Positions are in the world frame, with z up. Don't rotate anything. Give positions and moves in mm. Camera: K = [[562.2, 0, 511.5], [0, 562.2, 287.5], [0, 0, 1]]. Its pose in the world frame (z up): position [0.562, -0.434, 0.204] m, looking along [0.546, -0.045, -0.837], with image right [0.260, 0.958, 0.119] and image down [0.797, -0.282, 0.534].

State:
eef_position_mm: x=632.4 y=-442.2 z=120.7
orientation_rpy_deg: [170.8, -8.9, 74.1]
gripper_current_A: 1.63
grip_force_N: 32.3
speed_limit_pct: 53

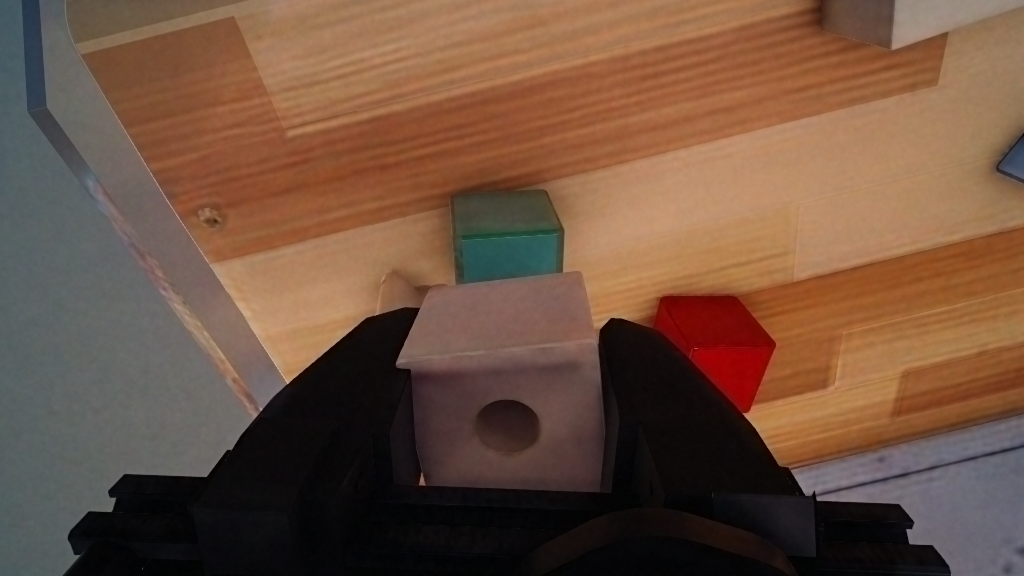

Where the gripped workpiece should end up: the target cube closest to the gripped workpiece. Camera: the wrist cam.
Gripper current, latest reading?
1.63 A

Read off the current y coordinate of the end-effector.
-442.2 mm

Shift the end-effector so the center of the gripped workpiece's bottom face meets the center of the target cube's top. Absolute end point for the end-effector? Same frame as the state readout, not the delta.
x=642.5 y=-441.0 z=82.5

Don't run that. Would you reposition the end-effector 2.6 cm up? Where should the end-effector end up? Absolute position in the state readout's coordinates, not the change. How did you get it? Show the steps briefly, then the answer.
Now at x=632.4 y=-442.2 z=120.7
Move by x=0.0 y=0.0 z=26.0
x: 632.4 + 0.0 = 632.4
y: -442.2 + 0.0 = -442.2
z: 120.7 + 26.0 = 146.7
Final answer: x=632.4 y=-442.2 z=146.7
